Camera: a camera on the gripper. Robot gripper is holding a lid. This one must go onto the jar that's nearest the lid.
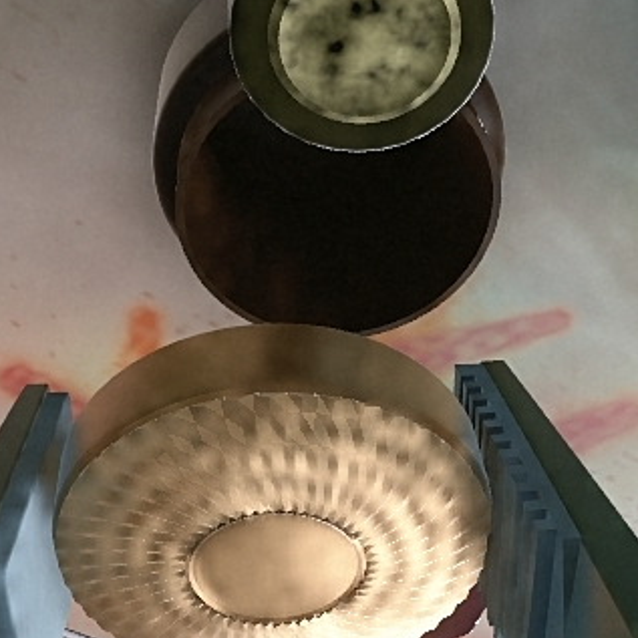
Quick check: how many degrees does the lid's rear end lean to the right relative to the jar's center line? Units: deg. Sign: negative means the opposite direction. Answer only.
0

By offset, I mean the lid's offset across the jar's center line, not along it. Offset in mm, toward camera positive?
-21.8 mm

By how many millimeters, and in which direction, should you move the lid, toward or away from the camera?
21.8 mm toward the camera
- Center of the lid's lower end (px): (271, 489)
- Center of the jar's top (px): (340, 210)
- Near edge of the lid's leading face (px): (243, 322)
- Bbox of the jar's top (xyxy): [175, 58, 501, 340]
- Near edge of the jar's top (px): (326, 57)
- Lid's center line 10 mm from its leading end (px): (274, 547)
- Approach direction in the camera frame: [-0.05, -0.61, 0.79]
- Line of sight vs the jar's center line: 31 degrees
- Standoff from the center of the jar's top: 31.2 mm
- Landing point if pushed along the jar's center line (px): (262, 341)
